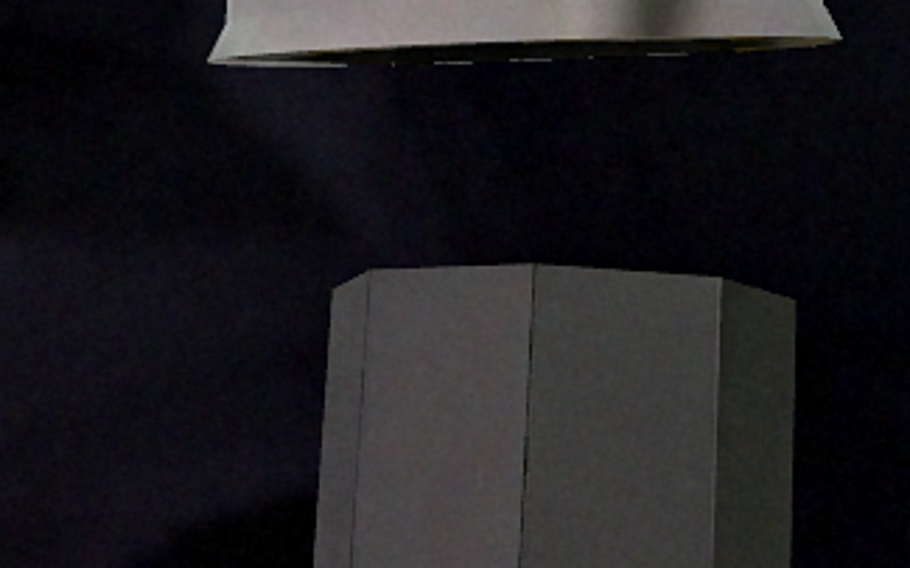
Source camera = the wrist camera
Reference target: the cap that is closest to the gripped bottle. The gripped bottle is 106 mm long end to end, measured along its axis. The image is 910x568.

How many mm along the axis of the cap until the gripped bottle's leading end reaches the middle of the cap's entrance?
9 mm
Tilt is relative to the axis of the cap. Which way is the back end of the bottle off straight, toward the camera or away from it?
Toward the camera, by 11°.
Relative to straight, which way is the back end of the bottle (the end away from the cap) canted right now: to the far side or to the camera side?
Camera side
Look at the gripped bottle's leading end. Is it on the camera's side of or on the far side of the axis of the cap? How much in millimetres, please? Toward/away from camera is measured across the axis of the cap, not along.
Hard to tell from this view: probably between 9 mm to the camera's side and 5 mm to the far side. A closer look or another angle would help.
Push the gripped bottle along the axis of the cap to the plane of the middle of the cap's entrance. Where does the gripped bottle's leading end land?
[556, 51]
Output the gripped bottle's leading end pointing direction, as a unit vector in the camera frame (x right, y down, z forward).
[0.02, -0.96, 0.27]
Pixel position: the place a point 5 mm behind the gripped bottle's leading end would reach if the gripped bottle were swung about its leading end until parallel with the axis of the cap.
[567, 426]
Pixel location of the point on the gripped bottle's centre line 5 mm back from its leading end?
[558, 427]
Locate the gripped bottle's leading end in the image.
[563, 292]
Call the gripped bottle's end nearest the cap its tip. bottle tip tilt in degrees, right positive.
4
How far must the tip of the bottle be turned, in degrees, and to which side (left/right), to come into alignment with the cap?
4 degrees, left
